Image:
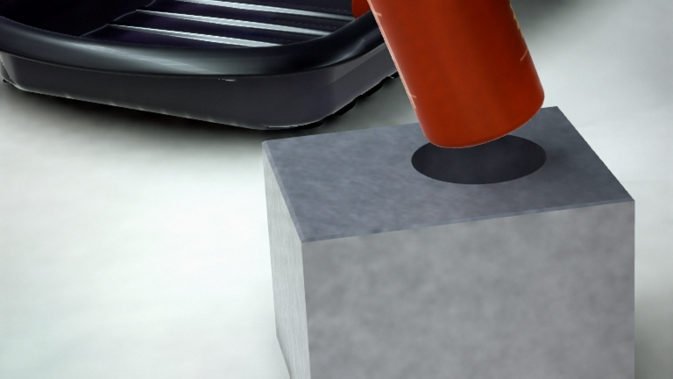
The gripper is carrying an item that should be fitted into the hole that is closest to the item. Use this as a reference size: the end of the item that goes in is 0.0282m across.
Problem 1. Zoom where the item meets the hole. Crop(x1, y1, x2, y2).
crop(350, 0, 610, 260)
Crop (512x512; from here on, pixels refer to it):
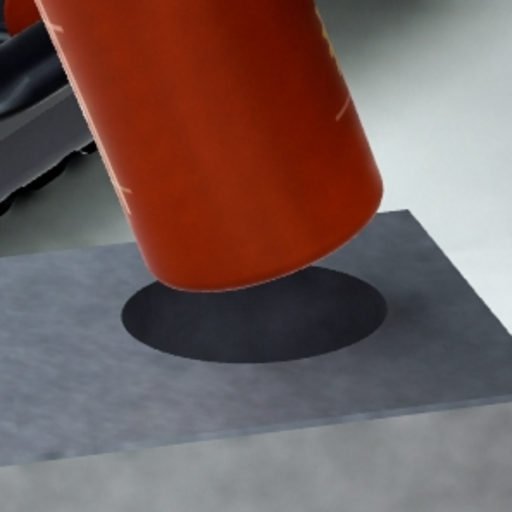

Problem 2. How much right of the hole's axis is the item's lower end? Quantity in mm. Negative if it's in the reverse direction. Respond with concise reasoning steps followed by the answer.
Lower end at (271, 236), hole at (254, 311)
Gap along the axis ≈ 9.2 mm
Pushed straight in, it lands at (273, 313)
Its miss has a component of 19.6 px right
Scale that way ≈ 8.85 px/mm
Offset = 19.6 / 8.85 = 2.2 mm
Answer: +2.2

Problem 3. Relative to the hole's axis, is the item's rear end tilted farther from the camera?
No

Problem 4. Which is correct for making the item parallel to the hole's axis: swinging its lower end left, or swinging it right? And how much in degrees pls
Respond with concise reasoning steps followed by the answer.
Lower end at (271, 236)
20 mm back along its center line: (209, 81)
If it were straight, that would be at (266, 67)
The difference has a component of 57.3 px left
At about 9.09 px/mm, that's 57.3 / 9.09 = 6.3 mm
Its rear end leans asin(6.3 / 20) = 18° that way, so its lower end points right
Answer: Left, 18 degrees

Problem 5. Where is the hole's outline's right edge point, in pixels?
(387, 307)

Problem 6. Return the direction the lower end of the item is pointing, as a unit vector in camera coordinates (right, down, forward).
[0.37, 0.84, 0.40]

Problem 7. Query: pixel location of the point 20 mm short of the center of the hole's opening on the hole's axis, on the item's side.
(248, 144)

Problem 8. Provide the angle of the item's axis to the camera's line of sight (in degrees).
67 degrees

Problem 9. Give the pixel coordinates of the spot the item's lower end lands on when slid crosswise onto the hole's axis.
(251, 235)
